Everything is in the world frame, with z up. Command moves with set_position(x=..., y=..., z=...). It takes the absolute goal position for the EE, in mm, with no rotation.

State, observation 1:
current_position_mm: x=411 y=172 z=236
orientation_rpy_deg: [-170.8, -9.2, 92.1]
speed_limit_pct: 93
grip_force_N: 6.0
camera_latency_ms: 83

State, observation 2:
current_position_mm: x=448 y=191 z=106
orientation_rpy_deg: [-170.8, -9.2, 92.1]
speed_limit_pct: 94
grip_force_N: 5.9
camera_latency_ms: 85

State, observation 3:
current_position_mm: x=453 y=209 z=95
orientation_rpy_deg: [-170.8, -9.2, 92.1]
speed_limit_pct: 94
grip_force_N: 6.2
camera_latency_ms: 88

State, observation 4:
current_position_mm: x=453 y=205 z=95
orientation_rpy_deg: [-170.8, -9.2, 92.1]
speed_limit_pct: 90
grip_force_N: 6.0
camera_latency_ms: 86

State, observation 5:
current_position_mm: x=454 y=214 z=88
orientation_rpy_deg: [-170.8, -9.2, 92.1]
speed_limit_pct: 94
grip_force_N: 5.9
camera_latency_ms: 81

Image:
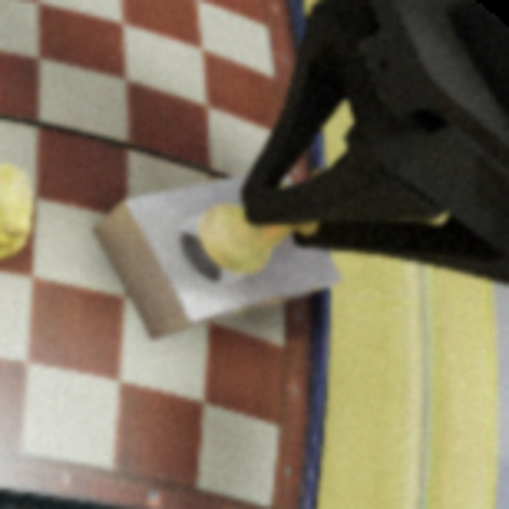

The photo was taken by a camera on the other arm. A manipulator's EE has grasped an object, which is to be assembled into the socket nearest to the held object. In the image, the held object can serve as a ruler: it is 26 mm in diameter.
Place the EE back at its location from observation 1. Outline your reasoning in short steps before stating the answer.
Now at x=454 y=214 z=88
Move by x=-43 y=-42 z=148
x: 454 - 43 = 411
y: 214 - 42 = 172
z: 88 + 148 = 236
Answer: set_position(x=411, y=172, z=236)
